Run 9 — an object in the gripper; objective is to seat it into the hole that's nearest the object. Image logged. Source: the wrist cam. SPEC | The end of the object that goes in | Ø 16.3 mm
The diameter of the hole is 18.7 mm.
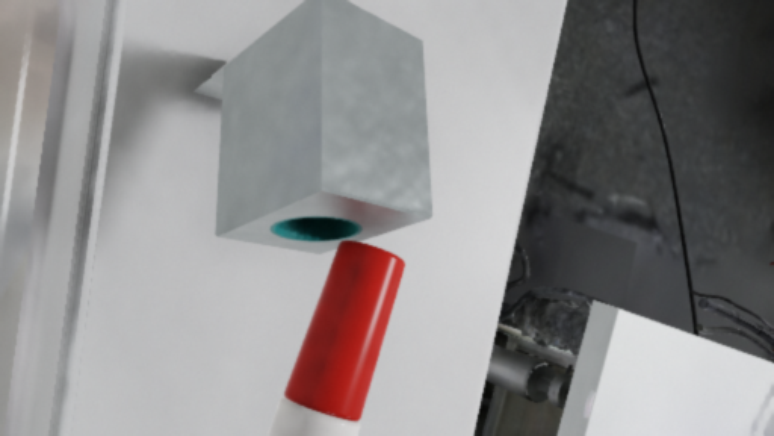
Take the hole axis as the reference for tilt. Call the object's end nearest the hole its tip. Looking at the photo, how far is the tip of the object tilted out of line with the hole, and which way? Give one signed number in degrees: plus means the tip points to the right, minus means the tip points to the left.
19°
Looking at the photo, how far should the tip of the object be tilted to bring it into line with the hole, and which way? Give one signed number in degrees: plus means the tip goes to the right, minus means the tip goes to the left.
-19°
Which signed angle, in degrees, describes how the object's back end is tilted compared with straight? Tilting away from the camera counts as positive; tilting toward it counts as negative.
+4°
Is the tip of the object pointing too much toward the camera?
Yes
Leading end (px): [373, 251]
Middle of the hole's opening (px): [316, 229]
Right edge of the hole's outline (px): [358, 229]
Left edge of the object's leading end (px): [340, 240]
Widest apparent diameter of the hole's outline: 84 px
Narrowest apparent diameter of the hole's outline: 23 px
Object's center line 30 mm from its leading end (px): [328, 385]
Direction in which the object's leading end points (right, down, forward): [0.30, -0.92, 0.23]
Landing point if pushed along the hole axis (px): [372, 228]
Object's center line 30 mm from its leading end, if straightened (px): [376, 392]
